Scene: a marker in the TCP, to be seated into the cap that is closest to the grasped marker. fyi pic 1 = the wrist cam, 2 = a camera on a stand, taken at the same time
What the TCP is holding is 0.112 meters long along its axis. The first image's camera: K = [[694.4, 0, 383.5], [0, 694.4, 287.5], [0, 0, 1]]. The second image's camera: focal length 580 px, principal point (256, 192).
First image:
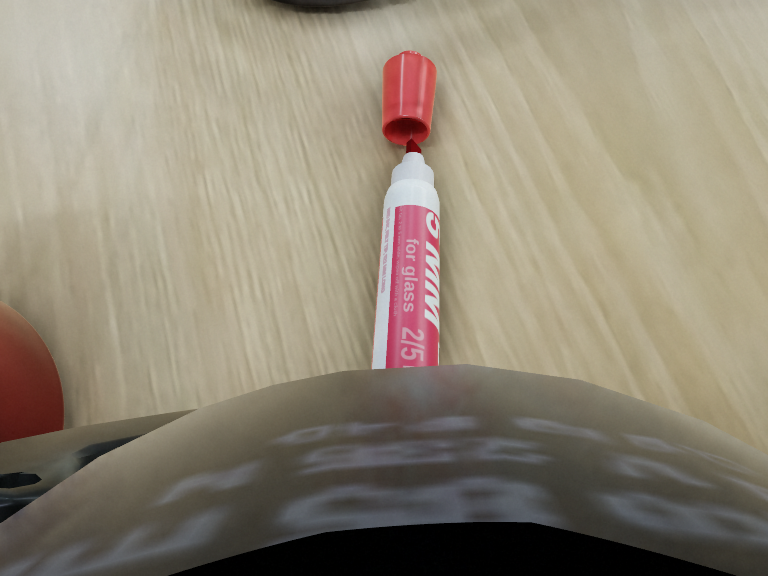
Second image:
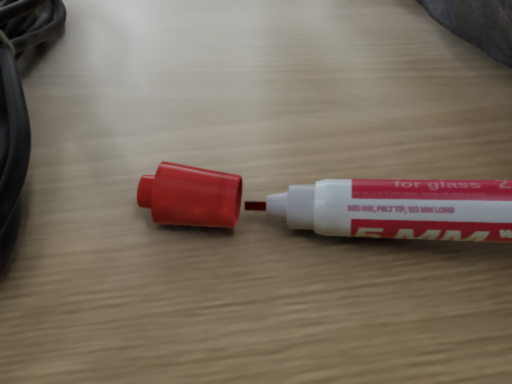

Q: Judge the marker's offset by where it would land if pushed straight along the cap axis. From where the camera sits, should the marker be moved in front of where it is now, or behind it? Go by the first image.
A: in front

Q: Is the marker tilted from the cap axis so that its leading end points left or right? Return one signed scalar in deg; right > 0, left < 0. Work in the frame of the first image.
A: -0.7

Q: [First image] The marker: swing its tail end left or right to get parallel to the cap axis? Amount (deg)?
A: left, 0.7°

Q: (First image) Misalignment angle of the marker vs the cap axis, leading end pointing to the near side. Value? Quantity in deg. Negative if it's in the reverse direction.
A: -6.2

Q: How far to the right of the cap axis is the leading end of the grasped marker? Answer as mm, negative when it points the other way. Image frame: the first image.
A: 2

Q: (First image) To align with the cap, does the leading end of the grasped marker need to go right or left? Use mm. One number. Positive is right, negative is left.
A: -2
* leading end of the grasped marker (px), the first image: (412, 142)
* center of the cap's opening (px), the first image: (405, 131)
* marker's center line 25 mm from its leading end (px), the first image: (409, 205)
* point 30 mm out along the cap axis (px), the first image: (400, 214)
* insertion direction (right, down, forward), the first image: [0.06, -0.91, 0.42]
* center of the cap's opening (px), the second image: (238, 201)
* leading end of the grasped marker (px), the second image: (245, 205)
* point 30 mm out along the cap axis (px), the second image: (342, 213)
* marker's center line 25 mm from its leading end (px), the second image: (330, 207)
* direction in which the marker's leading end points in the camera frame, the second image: [-0.99, -0.02, 0.14]
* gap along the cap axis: 2 mm
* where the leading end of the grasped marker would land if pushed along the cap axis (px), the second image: (239, 205)
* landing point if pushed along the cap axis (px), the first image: (412, 137)

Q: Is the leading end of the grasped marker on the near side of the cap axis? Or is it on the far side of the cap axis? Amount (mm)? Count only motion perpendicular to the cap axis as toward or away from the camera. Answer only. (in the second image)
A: far side, 3 mm

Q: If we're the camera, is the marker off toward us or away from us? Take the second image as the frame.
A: away from us
